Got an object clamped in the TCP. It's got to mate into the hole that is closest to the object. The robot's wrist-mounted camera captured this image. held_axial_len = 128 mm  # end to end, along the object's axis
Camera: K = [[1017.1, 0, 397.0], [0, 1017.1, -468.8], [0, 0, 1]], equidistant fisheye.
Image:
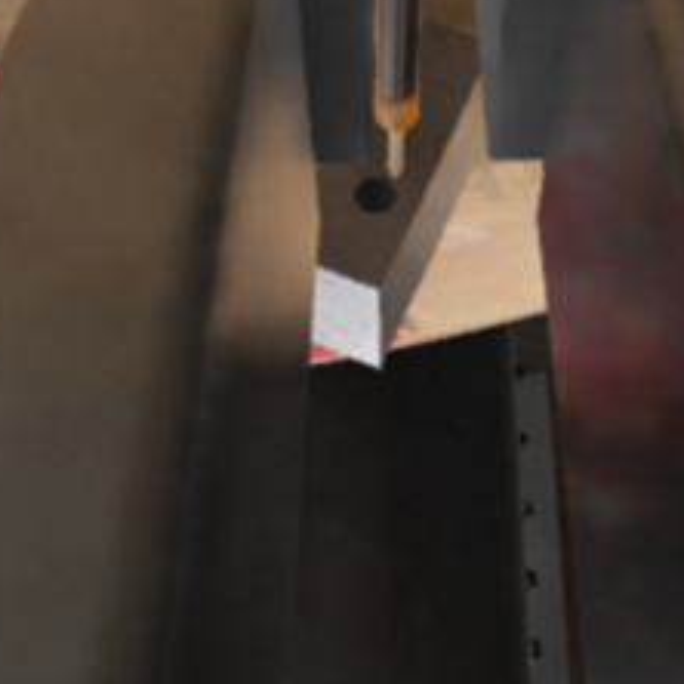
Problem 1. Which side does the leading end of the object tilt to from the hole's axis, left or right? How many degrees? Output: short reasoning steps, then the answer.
Leading end at (395,175)
30 mm back along its center line: (397,83)
If it were straight, that would be at (397,83)
The difference has a component of 0.0 px right
At about 7.24 px/mm, that's 0.0 / 7.24 = 0.0 mm
Its rear end leans asin(0.0 / 30) = 0° that way
=> 0°

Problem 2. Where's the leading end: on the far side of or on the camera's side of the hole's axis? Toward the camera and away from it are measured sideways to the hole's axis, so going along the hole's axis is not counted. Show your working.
Leading end at (395,175), hole at (375,195)
Gap along the axis ≈ 1.7 mm
Pushed straight in, it lands at (395,179)
Its miss has a component of 15.7 px away from the camera
Scale that way ≈ 5.25 px/mm
Offset = 15.7 / 5.25 = 3.0 mm
=> Far side
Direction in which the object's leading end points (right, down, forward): [-0.01, 0.89, 0.46]
